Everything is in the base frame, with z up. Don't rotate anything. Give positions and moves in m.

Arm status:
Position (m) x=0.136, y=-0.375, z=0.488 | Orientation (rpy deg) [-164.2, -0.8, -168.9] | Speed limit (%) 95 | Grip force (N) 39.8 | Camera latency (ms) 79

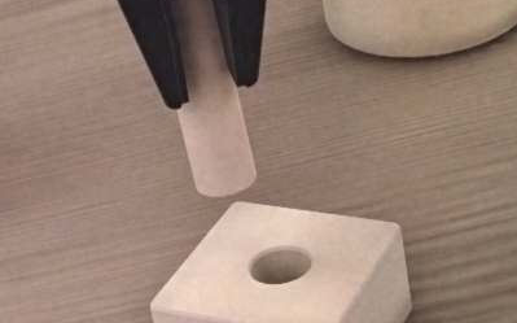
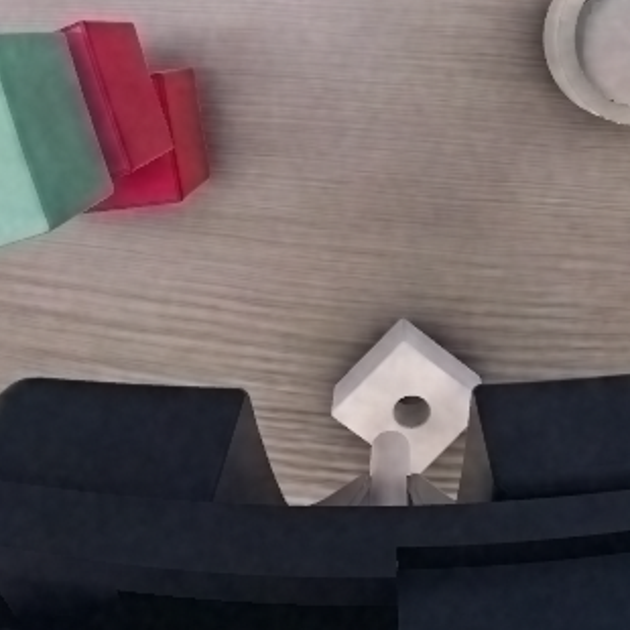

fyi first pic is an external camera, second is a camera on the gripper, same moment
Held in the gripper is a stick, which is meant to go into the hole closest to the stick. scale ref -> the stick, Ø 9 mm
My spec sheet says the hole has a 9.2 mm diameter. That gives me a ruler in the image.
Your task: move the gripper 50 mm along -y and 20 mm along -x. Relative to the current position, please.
x=-0.020, y=-0.050, z=0.000
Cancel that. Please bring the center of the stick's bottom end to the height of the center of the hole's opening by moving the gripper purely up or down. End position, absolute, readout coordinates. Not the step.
x=0.136, y=-0.375, z=0.471
